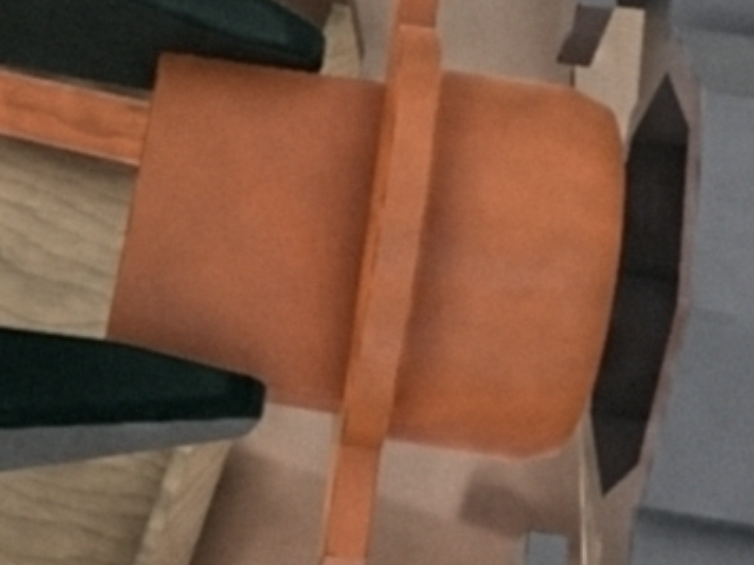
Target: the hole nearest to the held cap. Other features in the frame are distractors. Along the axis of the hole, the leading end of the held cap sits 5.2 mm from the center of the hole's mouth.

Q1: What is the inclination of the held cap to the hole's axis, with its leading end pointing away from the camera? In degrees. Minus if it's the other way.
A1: +2
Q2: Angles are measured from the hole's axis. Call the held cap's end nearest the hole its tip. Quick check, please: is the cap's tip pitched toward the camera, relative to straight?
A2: No
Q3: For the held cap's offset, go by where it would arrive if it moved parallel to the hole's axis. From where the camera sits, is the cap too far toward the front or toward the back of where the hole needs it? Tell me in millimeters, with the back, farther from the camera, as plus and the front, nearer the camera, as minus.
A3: +1.9 mm
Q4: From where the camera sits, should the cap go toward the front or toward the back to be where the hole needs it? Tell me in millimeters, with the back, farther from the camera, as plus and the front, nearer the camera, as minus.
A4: -1.9 mm
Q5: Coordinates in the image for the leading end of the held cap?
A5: (579, 280)
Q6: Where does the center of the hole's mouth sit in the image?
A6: (634, 285)
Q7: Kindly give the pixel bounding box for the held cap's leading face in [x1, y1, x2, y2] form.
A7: [539, 102, 626, 459]
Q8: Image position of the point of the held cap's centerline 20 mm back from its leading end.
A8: (382, 249)
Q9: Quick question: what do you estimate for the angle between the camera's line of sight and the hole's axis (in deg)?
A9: 80
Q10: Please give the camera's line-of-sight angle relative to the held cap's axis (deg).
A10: 80
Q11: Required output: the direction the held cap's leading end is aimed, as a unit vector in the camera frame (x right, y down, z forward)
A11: [0.98, 0.15, -0.09]
